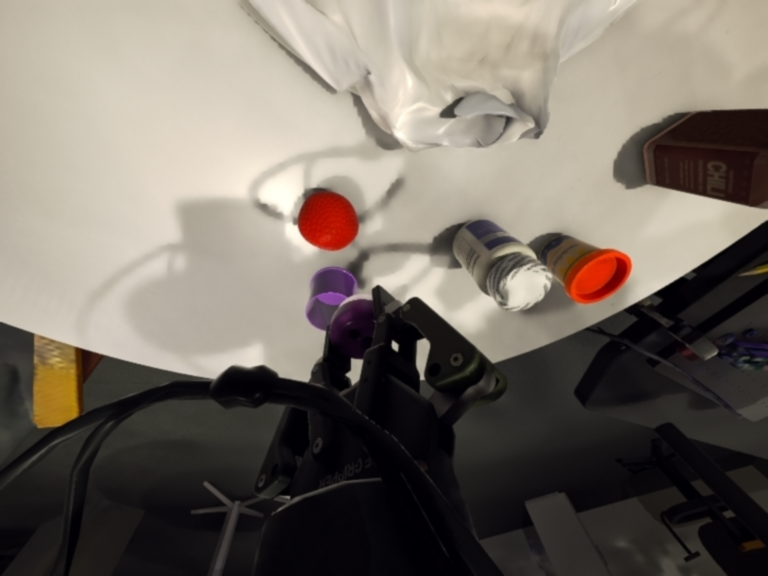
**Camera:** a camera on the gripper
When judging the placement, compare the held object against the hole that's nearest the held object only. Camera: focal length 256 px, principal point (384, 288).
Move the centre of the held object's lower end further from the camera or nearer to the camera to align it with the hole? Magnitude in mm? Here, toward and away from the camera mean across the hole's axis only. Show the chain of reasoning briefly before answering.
Leading end at (362, 315), hole at (331, 313)
Gap along the axis ≈ 21.1 mm
Pushed straight in, it lands at (362, 300)
Its miss has a component of 13.5 px nearer to the camera
Scale that way ≈ 0.93 px/mm
Offset = 13.5 / 0.93 = 14.5 mm
=> 14.5 mm further
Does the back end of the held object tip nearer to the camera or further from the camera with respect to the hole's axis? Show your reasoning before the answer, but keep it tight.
If it were straight, the held object would be seen about 39° from end-on
It's seen about 36° from end-on
Its back end leans 39 - 36 = 3° nearer to the camera, so its leading end points further from the camera
=> nearer
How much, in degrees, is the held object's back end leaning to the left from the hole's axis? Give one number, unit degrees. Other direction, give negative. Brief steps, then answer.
Leading end at (362, 315)
20 mm back along its center line: (362, 332)
If it were straight, that would be at (363, 333)
The difference has a component of 1.8 px to the left
At about 1.4 px/mm, that's 1.8 / 1.4 = 1.3 mm
Its back end leans asin(1.3 / 20) = 4° that way, so its leading end points to the right
=> 4
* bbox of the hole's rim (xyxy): [307, 293, 355, 330]
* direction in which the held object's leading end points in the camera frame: [-0.05, -0.49, 0.87]
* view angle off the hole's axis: 39 degrees
